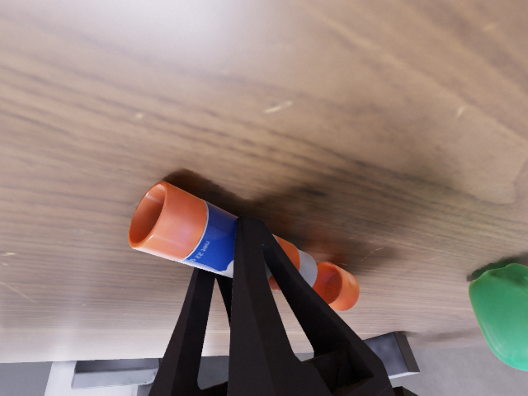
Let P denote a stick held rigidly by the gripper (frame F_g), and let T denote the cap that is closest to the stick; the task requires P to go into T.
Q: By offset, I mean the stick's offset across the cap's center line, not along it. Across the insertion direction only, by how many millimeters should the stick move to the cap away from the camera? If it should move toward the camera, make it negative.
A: -1.8 mm

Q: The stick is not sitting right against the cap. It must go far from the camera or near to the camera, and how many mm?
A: Near to the camera, by 1.8 mm.

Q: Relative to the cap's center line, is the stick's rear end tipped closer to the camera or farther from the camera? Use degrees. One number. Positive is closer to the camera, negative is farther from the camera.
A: -1

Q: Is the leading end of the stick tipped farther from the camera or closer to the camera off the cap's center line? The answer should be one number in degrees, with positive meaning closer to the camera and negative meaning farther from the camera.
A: +1

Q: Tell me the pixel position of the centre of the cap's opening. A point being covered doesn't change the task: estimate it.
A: (322,282)

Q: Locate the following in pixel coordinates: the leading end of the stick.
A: (299,273)

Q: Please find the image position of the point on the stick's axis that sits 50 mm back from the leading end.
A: (237,248)

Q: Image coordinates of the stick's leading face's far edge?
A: (284,267)

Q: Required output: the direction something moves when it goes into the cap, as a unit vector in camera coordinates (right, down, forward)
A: [0.65, 0.41, 0.64]

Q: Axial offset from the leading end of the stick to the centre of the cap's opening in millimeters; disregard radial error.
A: 23.1 mm

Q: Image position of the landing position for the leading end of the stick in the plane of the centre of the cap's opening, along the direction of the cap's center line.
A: (320,281)

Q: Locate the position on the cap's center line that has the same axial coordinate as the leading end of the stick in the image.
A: (301,274)

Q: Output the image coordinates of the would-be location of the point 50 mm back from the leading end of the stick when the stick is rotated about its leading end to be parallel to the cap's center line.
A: (238,247)
